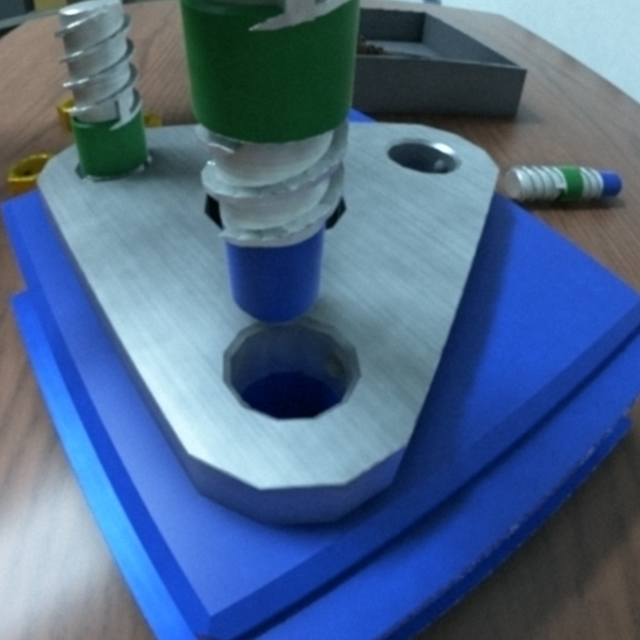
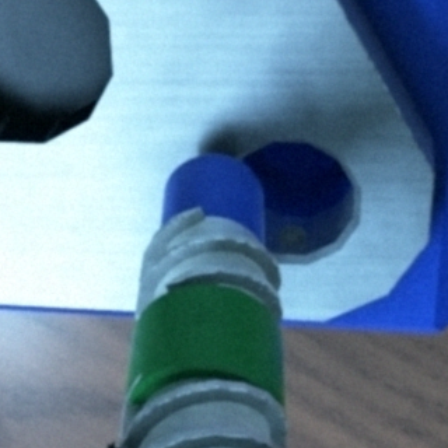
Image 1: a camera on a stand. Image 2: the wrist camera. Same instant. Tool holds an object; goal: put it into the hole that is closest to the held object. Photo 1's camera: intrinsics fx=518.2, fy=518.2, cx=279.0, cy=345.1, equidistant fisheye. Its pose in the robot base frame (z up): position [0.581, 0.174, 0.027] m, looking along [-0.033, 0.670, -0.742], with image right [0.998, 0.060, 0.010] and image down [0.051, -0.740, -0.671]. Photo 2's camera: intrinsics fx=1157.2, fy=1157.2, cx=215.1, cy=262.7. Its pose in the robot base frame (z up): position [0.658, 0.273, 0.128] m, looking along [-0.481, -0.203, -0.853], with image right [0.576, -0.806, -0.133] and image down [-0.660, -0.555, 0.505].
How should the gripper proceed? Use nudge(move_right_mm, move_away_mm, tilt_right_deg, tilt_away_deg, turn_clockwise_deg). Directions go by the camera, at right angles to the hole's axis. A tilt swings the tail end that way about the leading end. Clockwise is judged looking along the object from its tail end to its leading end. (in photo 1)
nudge(3.0, -12.3, 1, 8, 0)

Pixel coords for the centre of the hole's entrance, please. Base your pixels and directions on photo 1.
[291, 363]

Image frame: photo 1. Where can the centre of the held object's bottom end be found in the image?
[275, 295]

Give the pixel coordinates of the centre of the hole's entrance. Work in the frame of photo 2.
[289, 203]

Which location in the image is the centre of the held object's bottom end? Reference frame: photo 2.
[213, 187]

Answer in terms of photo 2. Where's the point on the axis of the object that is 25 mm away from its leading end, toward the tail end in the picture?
[210, 280]

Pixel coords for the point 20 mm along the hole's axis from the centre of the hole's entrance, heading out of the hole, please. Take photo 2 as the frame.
[278, 265]

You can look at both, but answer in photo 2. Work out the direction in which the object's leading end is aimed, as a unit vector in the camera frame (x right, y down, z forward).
[0.02, -0.58, 0.81]

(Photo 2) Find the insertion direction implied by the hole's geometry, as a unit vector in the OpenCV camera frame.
[0.13, -0.51, 0.85]

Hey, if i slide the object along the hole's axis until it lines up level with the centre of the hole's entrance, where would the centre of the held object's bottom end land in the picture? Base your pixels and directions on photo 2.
[217, 175]

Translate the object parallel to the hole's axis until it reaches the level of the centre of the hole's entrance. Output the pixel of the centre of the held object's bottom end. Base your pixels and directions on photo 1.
[275, 312]

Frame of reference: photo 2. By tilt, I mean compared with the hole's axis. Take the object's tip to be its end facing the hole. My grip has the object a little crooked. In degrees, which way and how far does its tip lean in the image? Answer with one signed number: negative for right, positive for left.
7°

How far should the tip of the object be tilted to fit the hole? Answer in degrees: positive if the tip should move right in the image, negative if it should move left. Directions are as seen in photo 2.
+7°
